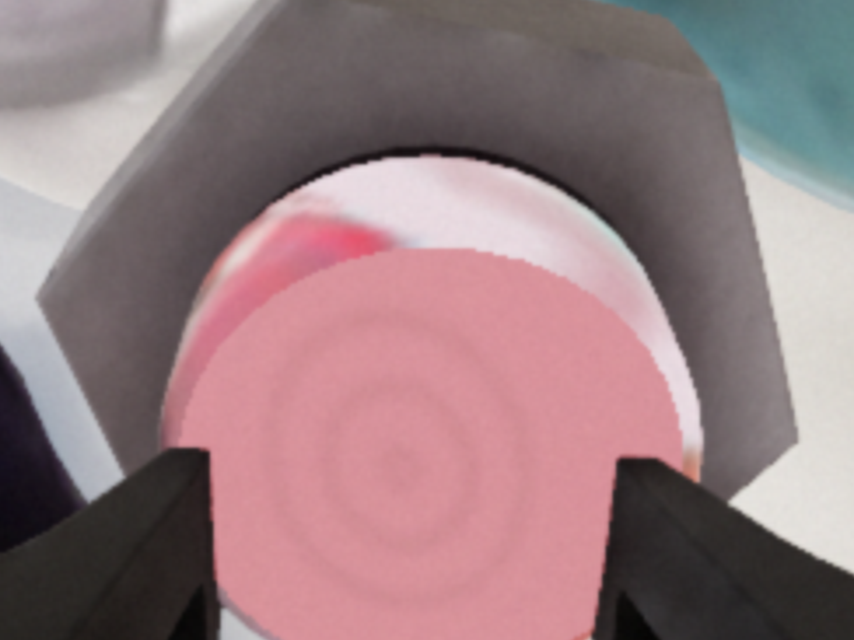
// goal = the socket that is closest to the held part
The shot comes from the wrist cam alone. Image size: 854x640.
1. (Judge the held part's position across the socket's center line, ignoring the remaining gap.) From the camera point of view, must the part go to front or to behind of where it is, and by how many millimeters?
To behind, 2.4 mm
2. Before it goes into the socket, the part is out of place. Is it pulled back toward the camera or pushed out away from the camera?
Pulled back
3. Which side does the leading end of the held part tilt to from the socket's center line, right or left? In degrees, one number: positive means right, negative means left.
-1
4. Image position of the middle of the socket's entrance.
[429, 370]
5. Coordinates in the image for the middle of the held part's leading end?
[425, 383]
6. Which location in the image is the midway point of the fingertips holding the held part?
[409, 495]
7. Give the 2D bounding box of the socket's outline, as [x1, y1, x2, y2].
[195, 145, 662, 562]
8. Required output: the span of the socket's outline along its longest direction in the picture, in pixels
468 px
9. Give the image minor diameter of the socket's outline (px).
414 px
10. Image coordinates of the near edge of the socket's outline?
[422, 145]
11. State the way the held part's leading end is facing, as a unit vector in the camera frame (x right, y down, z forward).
[0.07, -0.54, 0.84]
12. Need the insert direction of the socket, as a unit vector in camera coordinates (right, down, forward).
[0.08, -0.54, 0.84]
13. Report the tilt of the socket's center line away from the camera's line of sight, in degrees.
28 deg
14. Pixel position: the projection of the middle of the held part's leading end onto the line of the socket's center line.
[431, 405]
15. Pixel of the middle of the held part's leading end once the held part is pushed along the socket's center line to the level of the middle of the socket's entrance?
[425, 349]
